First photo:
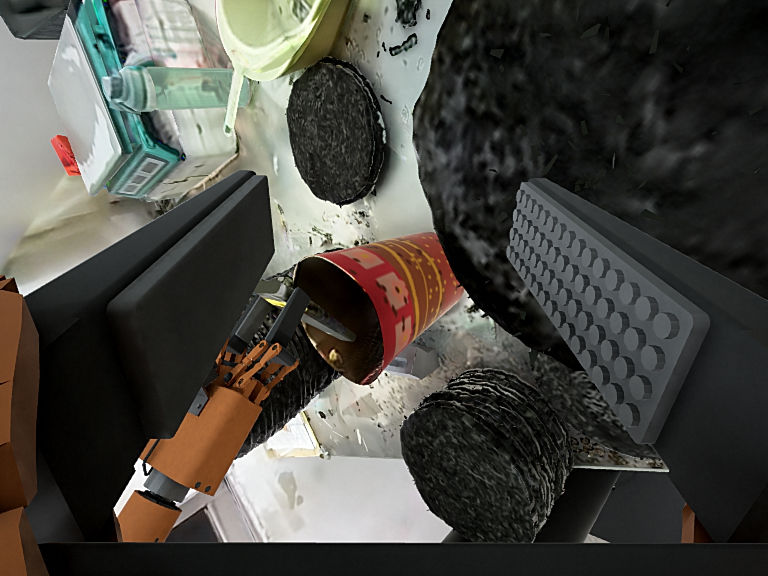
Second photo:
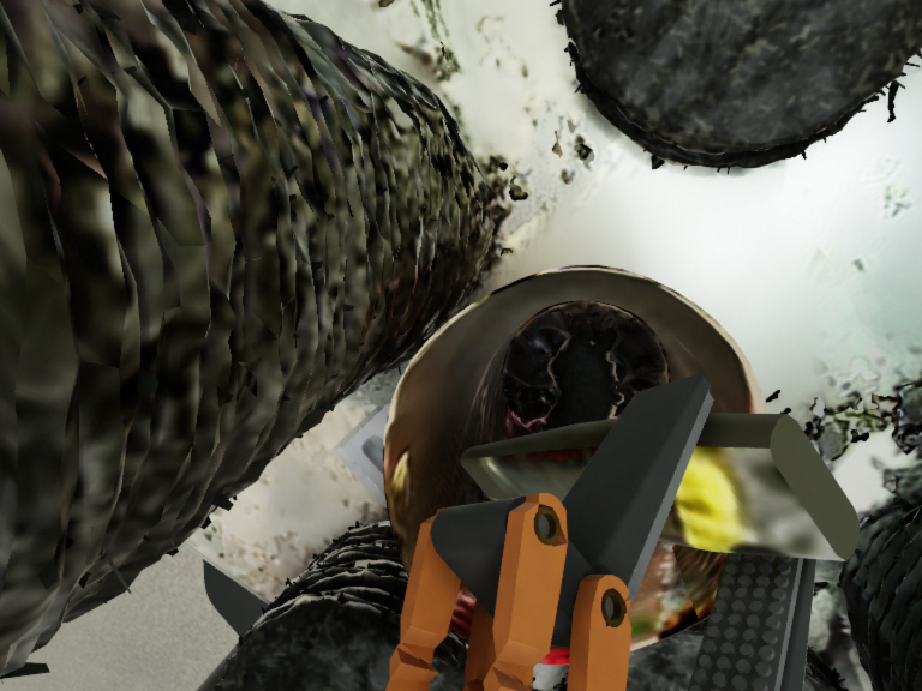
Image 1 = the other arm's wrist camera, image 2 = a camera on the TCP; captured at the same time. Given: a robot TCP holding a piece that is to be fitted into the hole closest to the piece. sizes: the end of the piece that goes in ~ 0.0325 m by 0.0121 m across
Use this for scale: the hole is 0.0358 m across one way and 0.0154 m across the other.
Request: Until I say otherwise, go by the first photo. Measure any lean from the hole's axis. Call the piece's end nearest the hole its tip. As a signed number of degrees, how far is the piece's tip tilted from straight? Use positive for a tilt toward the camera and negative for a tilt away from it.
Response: -4.0°
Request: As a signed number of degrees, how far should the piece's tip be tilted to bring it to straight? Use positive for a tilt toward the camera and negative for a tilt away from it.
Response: +4.0°
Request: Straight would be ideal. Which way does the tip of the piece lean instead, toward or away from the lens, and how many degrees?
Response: Away from the lens, 4.0°
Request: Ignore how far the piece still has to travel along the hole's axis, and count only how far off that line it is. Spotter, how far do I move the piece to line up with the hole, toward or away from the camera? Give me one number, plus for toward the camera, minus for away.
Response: -13 mm
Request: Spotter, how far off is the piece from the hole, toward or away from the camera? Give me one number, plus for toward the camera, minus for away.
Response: +13 mm
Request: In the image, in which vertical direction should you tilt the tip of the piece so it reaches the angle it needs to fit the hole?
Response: Up
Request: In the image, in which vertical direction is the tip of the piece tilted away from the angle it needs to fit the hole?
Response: Down
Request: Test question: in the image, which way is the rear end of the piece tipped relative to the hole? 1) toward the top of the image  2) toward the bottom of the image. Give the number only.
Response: 1
